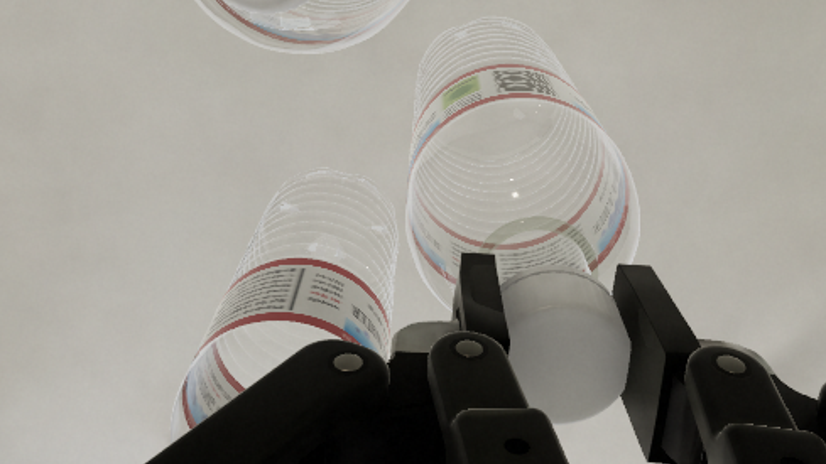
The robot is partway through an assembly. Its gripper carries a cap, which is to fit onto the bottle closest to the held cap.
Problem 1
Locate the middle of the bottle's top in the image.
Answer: (535, 276)

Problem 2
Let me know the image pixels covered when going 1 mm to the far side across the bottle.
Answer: 3.8

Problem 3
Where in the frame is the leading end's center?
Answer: (549, 326)

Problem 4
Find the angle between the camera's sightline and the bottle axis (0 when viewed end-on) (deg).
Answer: 29

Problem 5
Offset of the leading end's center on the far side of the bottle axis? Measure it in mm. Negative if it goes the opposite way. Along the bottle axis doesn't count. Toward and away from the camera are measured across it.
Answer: -1.8

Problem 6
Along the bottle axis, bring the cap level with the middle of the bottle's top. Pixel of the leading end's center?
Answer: (534, 269)

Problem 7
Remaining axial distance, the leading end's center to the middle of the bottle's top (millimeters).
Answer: 25.1 mm

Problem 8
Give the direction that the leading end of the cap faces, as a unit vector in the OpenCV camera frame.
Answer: [-0.01, -0.34, 0.94]
